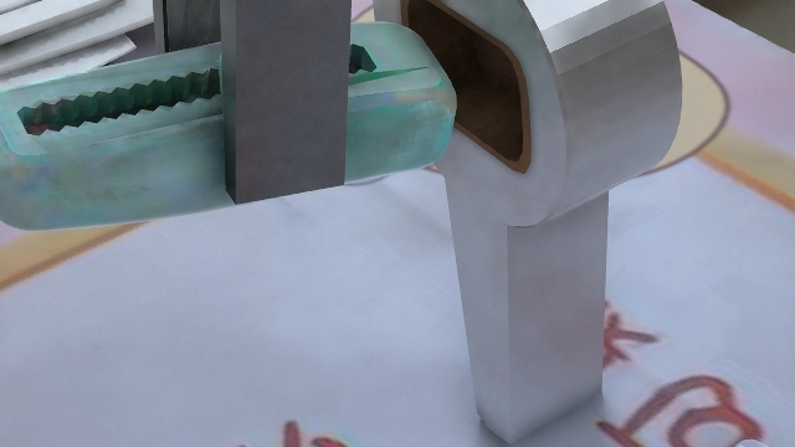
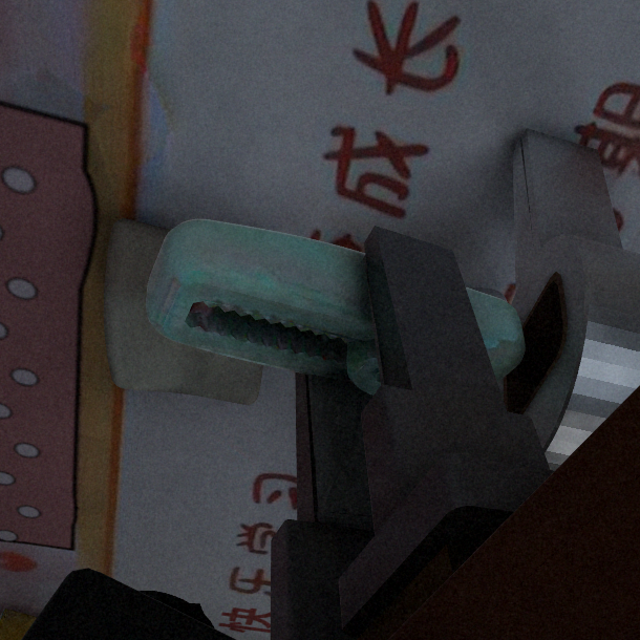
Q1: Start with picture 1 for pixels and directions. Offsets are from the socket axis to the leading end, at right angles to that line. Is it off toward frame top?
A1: Yes
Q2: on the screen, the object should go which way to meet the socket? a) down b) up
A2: a
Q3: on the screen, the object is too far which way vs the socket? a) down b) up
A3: b
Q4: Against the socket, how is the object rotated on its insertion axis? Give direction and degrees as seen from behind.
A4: Clockwise 7°
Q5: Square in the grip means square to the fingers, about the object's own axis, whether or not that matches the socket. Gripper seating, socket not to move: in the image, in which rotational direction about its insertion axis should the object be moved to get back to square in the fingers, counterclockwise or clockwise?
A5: Counterclockwise
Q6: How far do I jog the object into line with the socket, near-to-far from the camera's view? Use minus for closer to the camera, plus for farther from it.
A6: +2.0 mm
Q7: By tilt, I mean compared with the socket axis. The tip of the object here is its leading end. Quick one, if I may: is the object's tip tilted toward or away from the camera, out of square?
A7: Toward
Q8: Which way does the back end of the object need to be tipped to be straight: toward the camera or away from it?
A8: The back end needs to be tipped toward the camera.
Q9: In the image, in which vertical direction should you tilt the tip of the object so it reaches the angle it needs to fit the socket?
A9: Up
